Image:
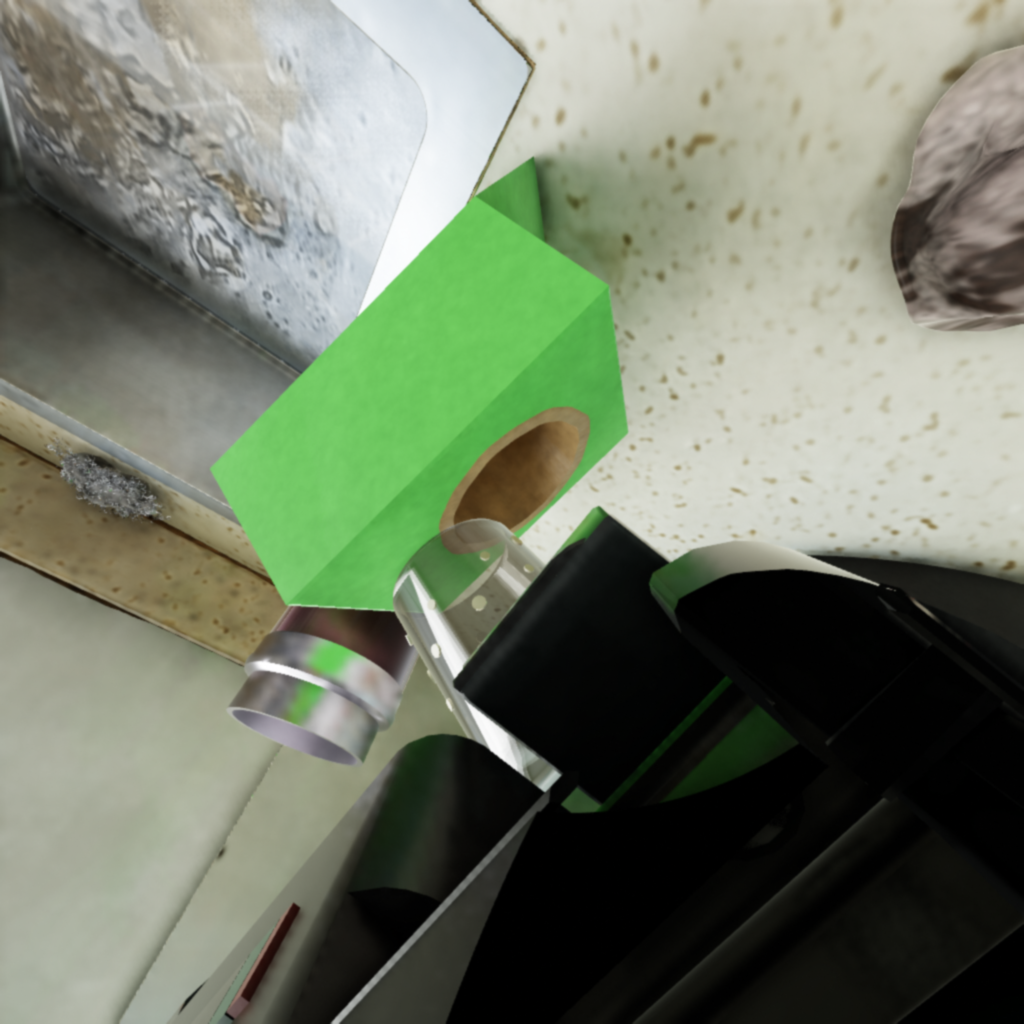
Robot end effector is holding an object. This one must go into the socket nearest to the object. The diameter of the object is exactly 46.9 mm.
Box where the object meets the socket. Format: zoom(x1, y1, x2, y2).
zoom(230, 280, 700, 750)
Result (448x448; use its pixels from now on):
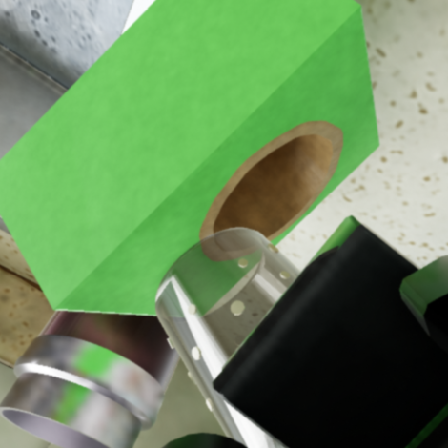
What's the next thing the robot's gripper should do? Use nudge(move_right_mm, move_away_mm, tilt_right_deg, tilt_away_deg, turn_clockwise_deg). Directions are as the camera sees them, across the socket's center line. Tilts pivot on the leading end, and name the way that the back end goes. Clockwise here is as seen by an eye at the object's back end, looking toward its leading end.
nudge(33.0, -5.6, -2, 10, 0)
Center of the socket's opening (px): (276, 197)
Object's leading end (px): (213, 276)
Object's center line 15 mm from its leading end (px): (238, 308)
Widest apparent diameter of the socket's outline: 154 px
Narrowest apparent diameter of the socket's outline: 65 px
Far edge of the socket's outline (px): (288, 222)
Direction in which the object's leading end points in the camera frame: [-0.60, -0.59, 0.53]
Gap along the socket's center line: 4.3 mm
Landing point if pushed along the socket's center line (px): (205, 267)
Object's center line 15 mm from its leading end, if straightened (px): (240, 311)
